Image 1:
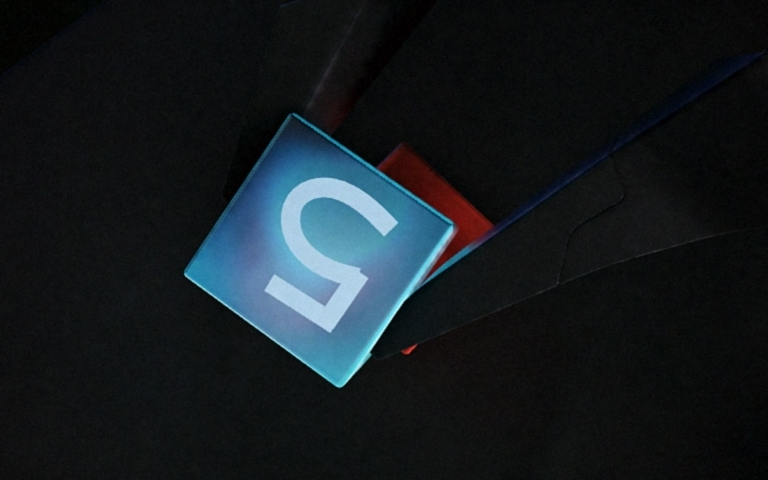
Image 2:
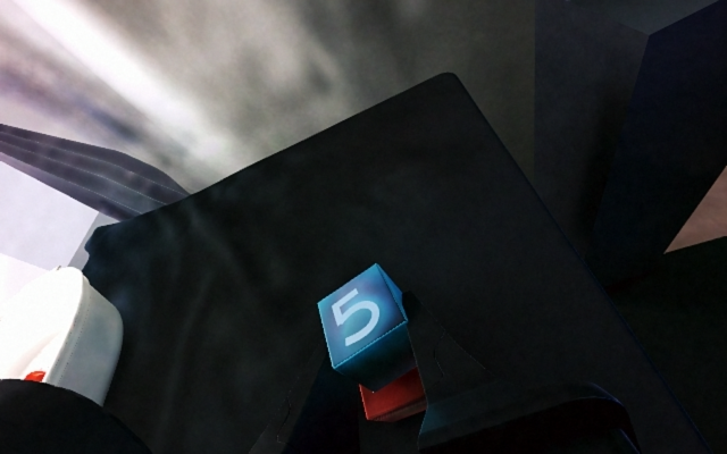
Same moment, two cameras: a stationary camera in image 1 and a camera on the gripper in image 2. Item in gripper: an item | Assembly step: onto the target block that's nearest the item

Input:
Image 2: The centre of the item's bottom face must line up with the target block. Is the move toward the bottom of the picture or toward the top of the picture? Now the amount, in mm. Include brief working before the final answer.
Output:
Leading end at (391, 341), target block at (388, 368)
Gap along the axis ≈ 5.5 mm
Pushed straight on, it lands at (396, 344)
Its miss has a component of 25.1 px toward the top of the picture
Scale that way ≈ 2.42 px/mm
Offset = 25.1 / 2.42 = 10.4 mm
=> 10.4 mm down

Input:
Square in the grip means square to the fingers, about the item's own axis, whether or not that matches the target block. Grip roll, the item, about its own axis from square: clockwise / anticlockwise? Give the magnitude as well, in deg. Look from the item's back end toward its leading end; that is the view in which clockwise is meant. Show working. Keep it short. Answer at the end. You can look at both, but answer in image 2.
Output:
Across its leading end, its midline runs from (363, 360) to (420, 322)
Square in the fingers, that would run from (361, 354) to (423, 328)
So it's rolled about 11° anticlockwise
=> 11° anticlockwise

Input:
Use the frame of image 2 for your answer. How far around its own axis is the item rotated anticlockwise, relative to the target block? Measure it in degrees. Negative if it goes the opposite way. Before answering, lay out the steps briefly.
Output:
Across its leading end, its midline runs from (363, 360) to (420, 322)
Matched to the target block, that would run from (361, 355) to (422, 327)
So it's rolled about 9° anticlockwise
=> 9

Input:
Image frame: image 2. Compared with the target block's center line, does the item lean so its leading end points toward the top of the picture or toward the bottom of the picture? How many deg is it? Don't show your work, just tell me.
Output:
5° down

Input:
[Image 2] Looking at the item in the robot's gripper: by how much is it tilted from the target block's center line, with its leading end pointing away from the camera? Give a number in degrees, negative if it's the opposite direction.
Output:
-9

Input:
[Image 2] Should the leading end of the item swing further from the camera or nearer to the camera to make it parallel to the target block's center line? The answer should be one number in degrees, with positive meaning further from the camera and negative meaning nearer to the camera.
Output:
9
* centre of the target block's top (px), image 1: (404, 245)
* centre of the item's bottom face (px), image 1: (348, 247)
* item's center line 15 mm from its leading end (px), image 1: (333, 248)
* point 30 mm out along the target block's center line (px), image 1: (403, 218)
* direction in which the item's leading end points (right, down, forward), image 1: [0.12, 0.00, 0.99]
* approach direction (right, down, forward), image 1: [0.03, 0.15, 0.99]
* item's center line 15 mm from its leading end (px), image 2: (375, 327)
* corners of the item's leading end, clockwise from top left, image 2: (353, 331), (406, 297), (438, 353), (374, 394)
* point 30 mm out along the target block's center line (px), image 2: (357, 354)
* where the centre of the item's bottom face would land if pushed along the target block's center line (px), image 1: (350, 251)

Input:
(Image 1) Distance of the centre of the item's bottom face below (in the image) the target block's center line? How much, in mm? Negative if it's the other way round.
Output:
1.1

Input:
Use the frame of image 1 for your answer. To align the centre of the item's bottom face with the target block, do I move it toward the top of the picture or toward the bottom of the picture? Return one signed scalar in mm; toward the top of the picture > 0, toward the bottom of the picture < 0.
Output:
1.1
